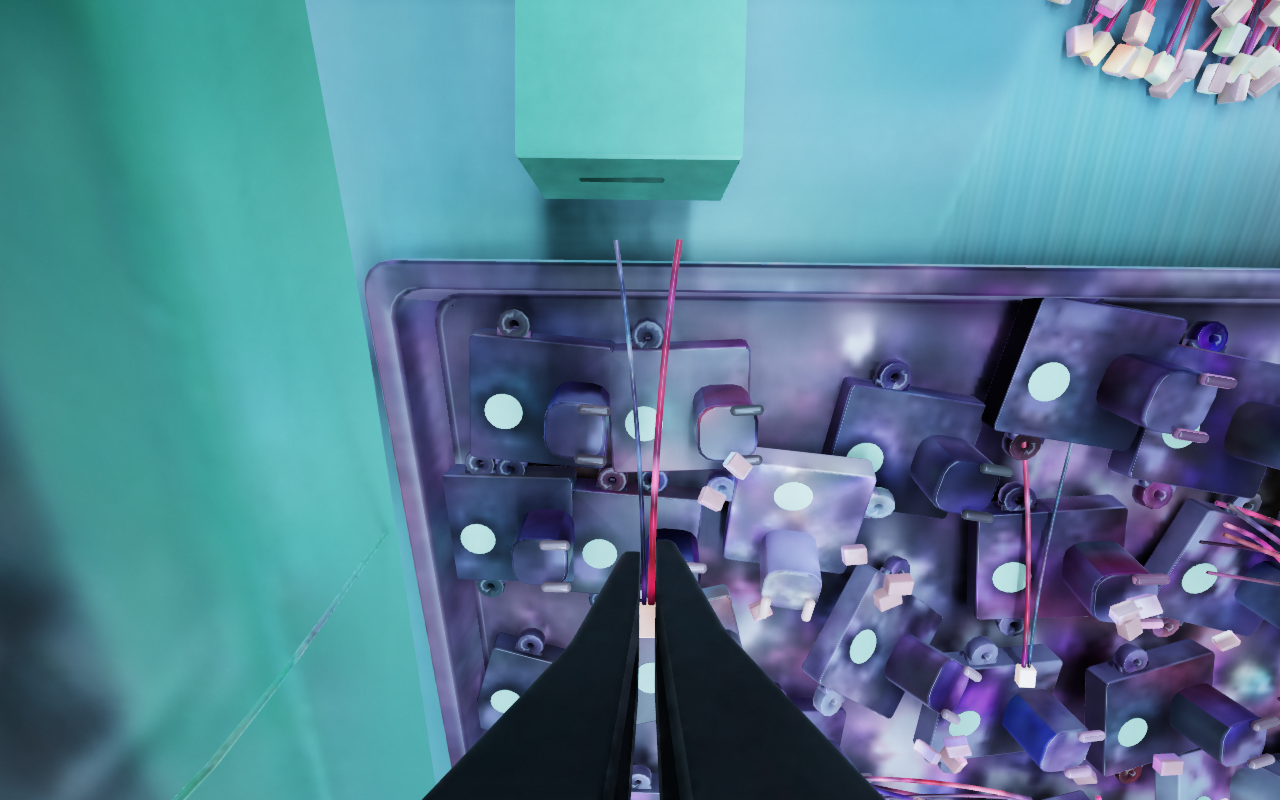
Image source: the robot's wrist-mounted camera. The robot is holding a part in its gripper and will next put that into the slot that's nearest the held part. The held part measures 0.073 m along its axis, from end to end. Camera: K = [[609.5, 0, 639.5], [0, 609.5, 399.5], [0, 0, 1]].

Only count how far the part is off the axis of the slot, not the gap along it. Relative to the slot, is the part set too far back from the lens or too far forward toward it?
Too far back from the lens, 5 mm.

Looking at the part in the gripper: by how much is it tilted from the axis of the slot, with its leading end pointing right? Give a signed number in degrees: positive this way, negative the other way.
0

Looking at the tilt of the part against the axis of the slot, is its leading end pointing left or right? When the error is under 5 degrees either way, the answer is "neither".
neither

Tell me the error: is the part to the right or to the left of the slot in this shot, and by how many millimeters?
To the right, 5 millimeters
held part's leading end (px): (648, 239)
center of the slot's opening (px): (621, 179)
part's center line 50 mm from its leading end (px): (645, 512)
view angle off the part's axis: 77 degrees
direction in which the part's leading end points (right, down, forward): [0.01, -1.00, -0.03]
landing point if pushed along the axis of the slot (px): (648, 188)
